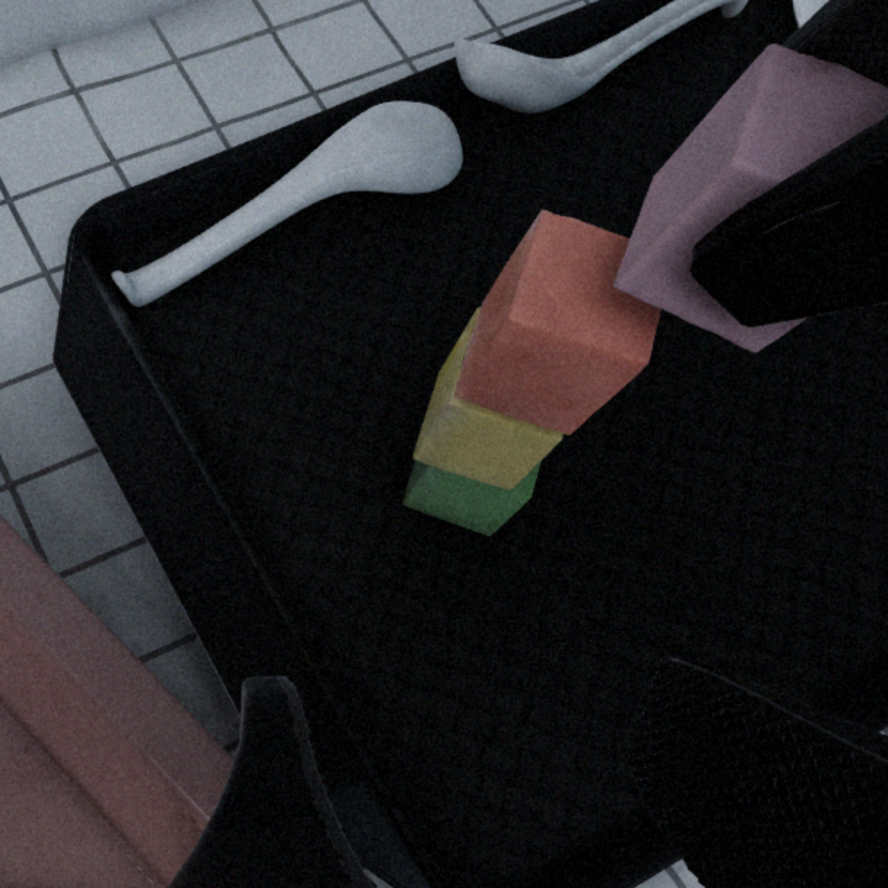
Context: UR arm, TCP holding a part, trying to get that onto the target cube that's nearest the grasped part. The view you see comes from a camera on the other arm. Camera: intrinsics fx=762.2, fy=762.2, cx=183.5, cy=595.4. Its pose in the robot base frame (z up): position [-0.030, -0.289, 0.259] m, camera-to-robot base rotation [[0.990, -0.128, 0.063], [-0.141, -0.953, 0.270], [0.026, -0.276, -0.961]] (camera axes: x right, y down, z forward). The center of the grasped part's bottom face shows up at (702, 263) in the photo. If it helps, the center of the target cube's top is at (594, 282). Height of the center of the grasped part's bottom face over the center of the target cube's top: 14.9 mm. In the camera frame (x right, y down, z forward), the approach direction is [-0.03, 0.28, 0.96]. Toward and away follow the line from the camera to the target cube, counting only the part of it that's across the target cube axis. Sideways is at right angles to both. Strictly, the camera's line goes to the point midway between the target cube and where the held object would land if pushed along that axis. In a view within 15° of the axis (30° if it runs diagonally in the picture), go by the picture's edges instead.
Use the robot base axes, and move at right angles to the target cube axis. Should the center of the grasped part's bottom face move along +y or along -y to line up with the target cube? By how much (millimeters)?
+y, 8.6 mm
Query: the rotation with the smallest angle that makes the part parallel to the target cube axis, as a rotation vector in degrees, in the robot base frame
[-1, -4, 0]
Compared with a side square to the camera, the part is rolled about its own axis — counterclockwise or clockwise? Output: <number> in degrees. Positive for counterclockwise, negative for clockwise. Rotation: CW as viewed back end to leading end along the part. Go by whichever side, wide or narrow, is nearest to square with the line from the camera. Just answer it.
22
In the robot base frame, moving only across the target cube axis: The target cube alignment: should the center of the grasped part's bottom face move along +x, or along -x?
-x
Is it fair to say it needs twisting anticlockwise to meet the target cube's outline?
Yes
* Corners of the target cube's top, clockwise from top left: (540, 206), (677, 248), (651, 363), (507, 316)
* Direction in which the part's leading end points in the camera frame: [-0.09, 0.27, 0.96]
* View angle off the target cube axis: 46°
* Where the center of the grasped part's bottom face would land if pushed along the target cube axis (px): (660, 306)
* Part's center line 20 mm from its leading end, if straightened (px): (771, 192)
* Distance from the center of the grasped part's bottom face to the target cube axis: 16.4 mm
